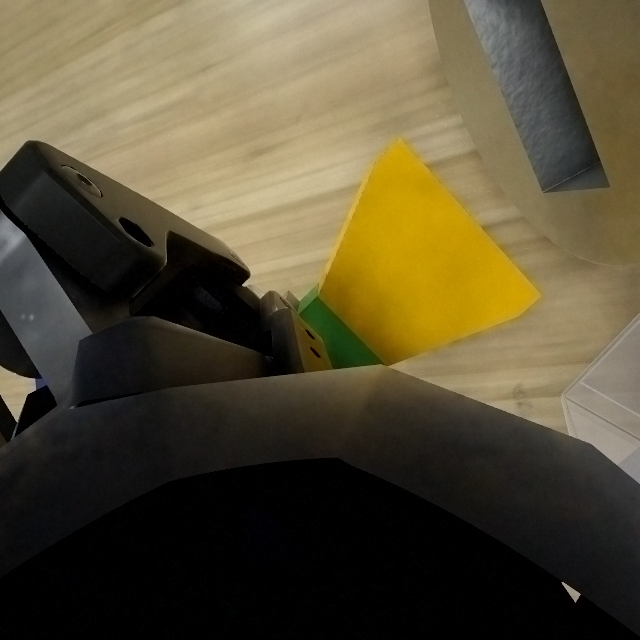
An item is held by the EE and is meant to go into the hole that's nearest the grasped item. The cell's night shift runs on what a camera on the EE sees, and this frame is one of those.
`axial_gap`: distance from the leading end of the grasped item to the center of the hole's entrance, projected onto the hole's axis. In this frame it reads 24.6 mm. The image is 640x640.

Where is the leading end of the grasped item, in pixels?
(457, 220)

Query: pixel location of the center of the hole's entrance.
(525, 73)

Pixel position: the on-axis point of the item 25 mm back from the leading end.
(401, 273)

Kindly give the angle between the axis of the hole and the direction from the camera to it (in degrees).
64.2°

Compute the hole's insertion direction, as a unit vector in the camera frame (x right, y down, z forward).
[0.87, -0.46, -0.16]

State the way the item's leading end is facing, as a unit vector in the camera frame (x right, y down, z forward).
[0.71, -0.69, -0.16]

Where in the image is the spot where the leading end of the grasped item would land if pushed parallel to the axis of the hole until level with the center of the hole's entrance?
(527, 181)

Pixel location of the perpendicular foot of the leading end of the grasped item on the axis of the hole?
(437, 125)

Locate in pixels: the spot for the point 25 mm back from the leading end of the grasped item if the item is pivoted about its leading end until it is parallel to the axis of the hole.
(389, 256)

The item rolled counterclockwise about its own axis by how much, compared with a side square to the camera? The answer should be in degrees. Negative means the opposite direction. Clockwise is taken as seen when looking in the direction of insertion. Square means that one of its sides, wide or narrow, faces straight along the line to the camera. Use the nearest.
-11.8

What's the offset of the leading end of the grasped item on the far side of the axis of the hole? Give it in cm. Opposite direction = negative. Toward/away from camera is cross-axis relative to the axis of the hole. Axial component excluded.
2.48

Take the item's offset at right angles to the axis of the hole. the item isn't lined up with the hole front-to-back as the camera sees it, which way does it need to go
forward, toward the camera

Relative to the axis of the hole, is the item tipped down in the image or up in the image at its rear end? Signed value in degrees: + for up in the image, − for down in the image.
-16.1
